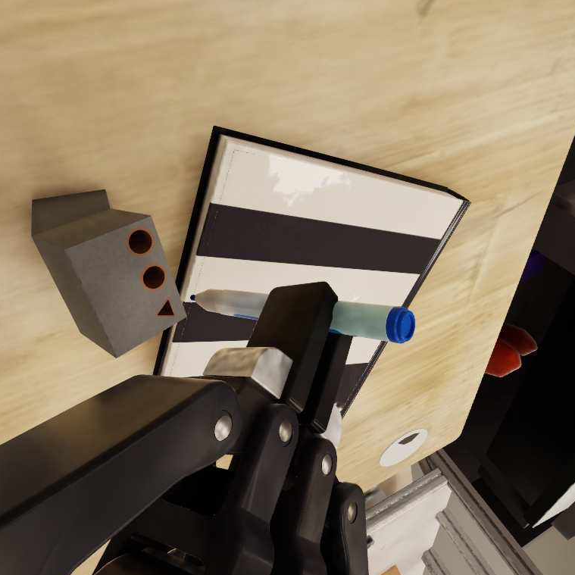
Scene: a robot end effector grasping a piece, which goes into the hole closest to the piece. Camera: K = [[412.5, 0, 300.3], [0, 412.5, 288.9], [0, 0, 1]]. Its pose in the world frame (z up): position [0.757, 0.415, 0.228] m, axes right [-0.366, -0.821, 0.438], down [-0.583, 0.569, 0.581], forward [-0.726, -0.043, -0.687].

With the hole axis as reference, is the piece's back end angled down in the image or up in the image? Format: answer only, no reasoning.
Up

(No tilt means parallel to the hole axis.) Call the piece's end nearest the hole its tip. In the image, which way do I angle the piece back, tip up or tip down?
Tip up

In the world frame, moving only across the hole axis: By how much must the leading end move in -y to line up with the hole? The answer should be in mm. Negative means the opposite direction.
2

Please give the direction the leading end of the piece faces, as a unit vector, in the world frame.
[-0.17, 0.55, -0.82]

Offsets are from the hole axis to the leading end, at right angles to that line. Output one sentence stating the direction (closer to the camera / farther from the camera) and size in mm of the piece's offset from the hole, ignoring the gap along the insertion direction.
The piece is 1 mm farther from the camera.

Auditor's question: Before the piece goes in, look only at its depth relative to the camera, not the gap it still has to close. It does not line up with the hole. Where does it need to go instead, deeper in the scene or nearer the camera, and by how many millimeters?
Nearer the camera, 1 mm

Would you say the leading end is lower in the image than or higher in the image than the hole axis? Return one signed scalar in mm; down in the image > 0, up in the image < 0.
2

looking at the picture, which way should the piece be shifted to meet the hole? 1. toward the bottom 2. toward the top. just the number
2

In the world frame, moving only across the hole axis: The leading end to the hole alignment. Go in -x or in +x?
+x

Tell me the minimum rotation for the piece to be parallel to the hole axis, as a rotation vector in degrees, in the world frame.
[-6, -5, -2]
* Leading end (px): (191, 297)
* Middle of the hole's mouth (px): (154, 277)
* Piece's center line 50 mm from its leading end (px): (277, 308)
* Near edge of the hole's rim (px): (144, 273)
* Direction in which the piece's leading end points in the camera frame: [-0.75, -0.06, 0.66]

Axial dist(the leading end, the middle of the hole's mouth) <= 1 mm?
No
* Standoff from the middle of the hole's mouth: 32 mm
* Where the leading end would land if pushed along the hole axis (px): (153, 282)
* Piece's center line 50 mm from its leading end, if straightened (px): (274, 329)
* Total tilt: 8 degrees
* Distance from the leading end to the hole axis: 2 mm
